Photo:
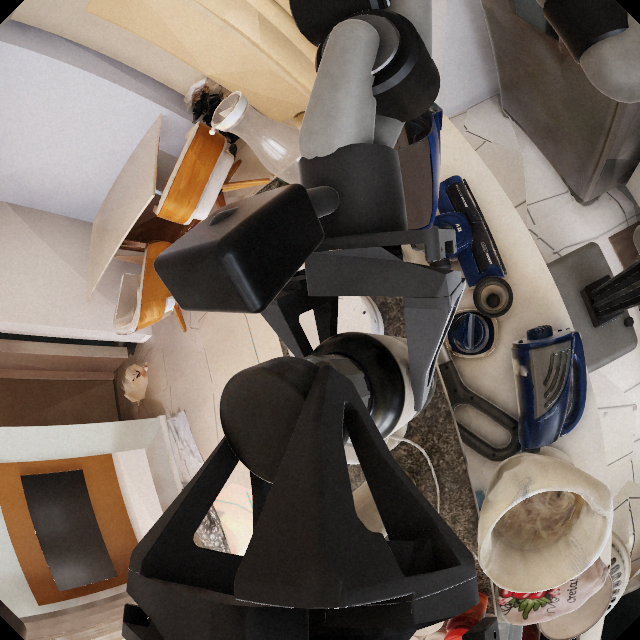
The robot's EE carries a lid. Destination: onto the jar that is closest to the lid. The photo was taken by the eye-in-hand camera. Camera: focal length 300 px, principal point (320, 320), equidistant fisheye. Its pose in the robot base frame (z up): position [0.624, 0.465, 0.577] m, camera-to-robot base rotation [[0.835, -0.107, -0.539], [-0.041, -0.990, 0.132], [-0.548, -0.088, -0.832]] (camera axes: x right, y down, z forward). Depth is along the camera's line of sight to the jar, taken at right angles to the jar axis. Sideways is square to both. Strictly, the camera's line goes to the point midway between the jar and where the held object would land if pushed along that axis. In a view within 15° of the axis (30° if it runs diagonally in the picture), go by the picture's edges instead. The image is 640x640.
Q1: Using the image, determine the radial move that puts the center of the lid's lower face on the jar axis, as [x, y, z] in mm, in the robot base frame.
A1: [-4.8, 2.5, 0.0]
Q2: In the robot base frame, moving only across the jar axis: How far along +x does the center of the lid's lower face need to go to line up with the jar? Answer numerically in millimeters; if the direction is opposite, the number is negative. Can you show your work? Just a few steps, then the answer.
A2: Move toward the bottom of the picture ≈ -3.7 mm, along [0.25, -0.97, 0.00]
Move to the far side ≈ 4.1 mm, along [-0.97, -0.25, 0.00]
x: -3.7 × 0.25 + 4.1 × -0.97 = -4.9 mm
Answer: -4.9
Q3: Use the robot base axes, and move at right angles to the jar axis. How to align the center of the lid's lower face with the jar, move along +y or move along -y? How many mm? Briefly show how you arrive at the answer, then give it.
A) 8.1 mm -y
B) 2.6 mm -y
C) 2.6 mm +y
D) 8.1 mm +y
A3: Move toward the bottom of the picture ≈ -3.7 mm, along [0.25, -0.97, 0.00]
Move to the far side ≈ 4.1 mm, along [-0.97, -0.25, 0.00]
y: -3.7 × -0.97 + 4.1 × -0.25 = 2.6 mm
Answer: C
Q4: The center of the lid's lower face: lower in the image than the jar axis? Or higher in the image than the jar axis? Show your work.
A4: Leading end at (296, 412), jar at (313, 399)
Gap along the axis ≈ 18.9 mm
Pushed straight on, it lands at (322, 405)
Its miss has a component of 8.0 px toward the bottom of the picture
Scale that way ≈ 2.18 px/mm
Offset = 8.0 / 2.18 = 3.7 mm
Answer: Lower
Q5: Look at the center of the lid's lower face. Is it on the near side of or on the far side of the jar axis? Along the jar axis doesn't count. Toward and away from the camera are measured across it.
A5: Near side
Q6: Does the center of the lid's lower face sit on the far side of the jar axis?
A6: No
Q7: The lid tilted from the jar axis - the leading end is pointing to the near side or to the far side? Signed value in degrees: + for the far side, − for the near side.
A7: 3
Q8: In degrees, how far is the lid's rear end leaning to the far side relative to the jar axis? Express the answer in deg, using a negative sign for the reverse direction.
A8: -3
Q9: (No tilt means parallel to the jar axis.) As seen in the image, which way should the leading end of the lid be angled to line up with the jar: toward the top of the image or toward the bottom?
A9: bottom
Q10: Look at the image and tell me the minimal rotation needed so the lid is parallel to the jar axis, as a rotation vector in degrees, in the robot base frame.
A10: [-12, -6, 0]
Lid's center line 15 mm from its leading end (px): (275, 426)
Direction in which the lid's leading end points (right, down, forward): [0.44, -0.10, 0.89]
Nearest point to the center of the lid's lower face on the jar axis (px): (287, 405)
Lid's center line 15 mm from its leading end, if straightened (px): (271, 418)
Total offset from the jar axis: 5.5 mm
